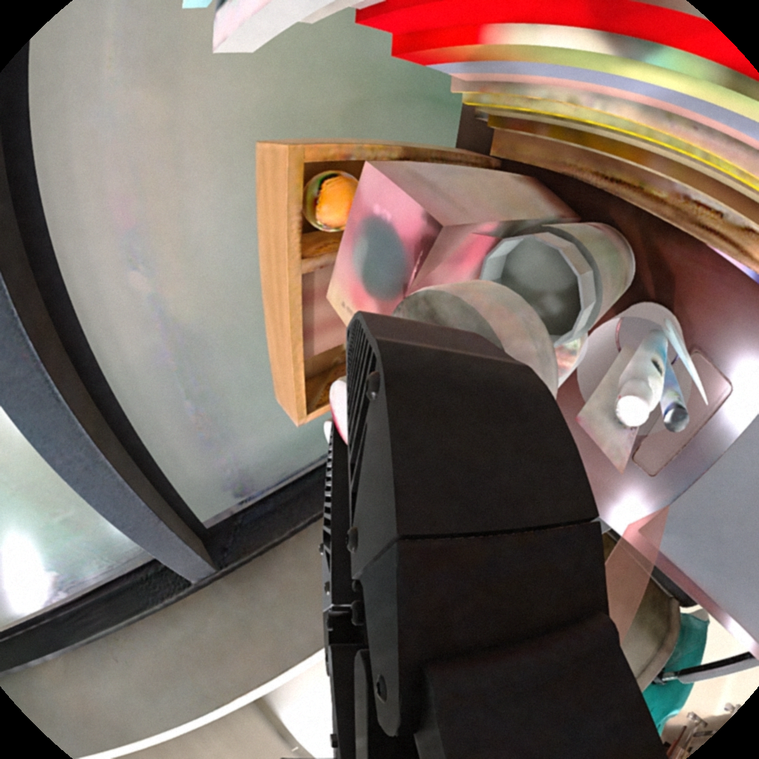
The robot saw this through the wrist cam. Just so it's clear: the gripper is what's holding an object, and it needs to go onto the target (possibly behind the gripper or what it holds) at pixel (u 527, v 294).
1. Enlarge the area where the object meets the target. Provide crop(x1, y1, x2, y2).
crop(240, 170, 690, 620)
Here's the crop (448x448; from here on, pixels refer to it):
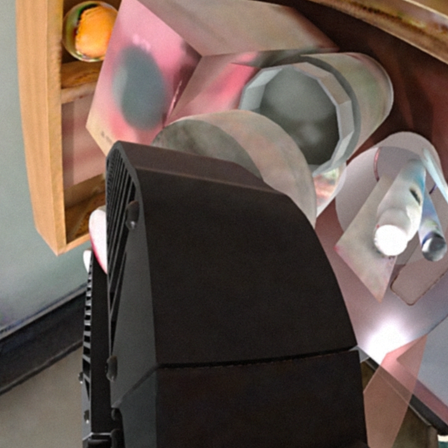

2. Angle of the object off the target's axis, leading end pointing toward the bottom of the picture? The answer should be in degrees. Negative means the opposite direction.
+8

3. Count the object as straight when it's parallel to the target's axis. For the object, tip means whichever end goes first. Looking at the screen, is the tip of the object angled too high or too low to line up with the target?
Too low

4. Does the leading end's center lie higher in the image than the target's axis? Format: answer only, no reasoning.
No

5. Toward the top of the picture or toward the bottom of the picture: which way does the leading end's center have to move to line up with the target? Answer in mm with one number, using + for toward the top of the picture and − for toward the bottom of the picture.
+15.5

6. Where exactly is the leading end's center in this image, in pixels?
(240, 196)

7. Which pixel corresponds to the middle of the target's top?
(286, 124)

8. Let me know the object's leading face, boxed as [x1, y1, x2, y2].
[182, 109, 316, 275]

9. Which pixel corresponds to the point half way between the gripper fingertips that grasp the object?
(143, 206)

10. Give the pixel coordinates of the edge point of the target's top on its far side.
(247, 149)

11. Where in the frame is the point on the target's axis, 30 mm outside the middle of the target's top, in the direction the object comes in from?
(253, 140)

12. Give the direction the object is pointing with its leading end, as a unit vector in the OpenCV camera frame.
[0.81, -0.26, 0.53]

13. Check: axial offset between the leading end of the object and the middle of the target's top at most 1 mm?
No

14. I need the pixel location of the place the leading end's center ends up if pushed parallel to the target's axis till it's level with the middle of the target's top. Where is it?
(295, 158)

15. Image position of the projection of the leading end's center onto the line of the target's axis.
(227, 152)

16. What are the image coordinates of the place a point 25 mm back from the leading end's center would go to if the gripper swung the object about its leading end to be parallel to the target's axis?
(194, 225)
